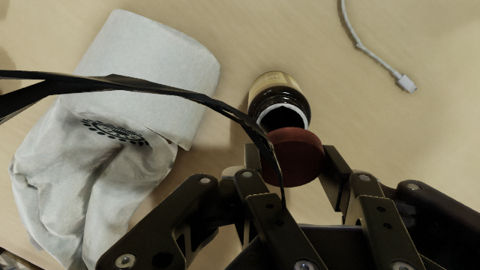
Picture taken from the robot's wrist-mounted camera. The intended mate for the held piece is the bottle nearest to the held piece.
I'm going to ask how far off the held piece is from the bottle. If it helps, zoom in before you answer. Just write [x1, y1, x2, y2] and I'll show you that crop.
[210, 70, 340, 200]
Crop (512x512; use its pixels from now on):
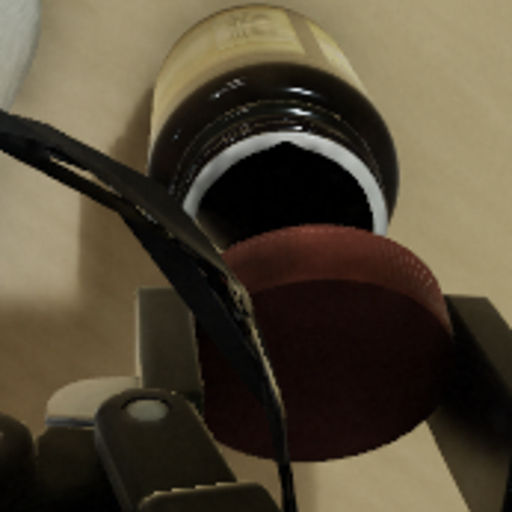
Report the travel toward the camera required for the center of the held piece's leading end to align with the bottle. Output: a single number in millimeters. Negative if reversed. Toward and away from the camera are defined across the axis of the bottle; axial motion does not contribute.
6.7
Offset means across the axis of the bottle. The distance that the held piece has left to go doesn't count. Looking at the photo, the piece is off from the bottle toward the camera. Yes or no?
No
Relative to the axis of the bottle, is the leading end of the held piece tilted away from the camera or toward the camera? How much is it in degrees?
19 deg toward
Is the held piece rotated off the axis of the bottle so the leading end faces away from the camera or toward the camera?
Toward
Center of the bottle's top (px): (282, 231)
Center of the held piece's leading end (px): (306, 326)
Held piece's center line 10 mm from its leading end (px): (314, 374)
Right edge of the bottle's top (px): (387, 207)
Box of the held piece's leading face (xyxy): [171, 223, 443, 412]
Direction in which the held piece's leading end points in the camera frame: [0.02, -0.67, 0.74]
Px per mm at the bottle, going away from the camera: 5.4
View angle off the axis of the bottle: 22 deg
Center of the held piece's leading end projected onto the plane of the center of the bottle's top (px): (292, 266)
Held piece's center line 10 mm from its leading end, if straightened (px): (313, 356)
